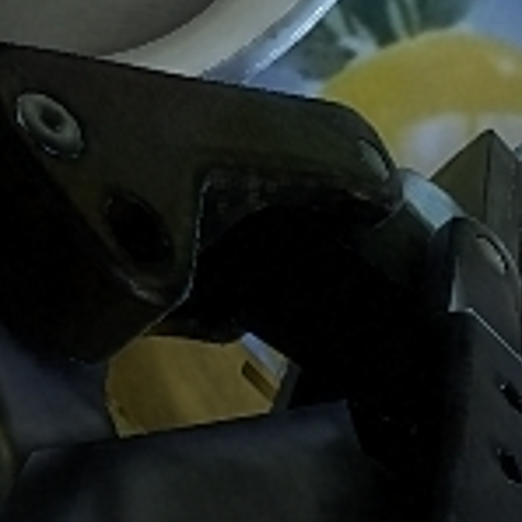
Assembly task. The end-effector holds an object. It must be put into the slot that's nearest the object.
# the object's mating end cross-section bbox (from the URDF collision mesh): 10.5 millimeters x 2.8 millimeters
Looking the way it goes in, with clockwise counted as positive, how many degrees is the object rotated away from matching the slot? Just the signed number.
+25

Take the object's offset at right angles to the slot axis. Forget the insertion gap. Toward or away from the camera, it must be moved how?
Toward the camera

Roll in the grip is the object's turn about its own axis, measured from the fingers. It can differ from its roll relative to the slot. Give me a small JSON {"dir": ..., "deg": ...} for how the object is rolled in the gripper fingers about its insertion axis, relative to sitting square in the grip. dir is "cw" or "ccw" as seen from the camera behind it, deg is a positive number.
{"dir": "cw", "deg": 25}

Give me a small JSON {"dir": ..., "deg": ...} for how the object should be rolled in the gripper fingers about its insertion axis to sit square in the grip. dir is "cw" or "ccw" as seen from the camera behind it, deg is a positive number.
{"dir": "ccw", "deg": 25}

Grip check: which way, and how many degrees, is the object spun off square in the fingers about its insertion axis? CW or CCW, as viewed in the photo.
CW 25°
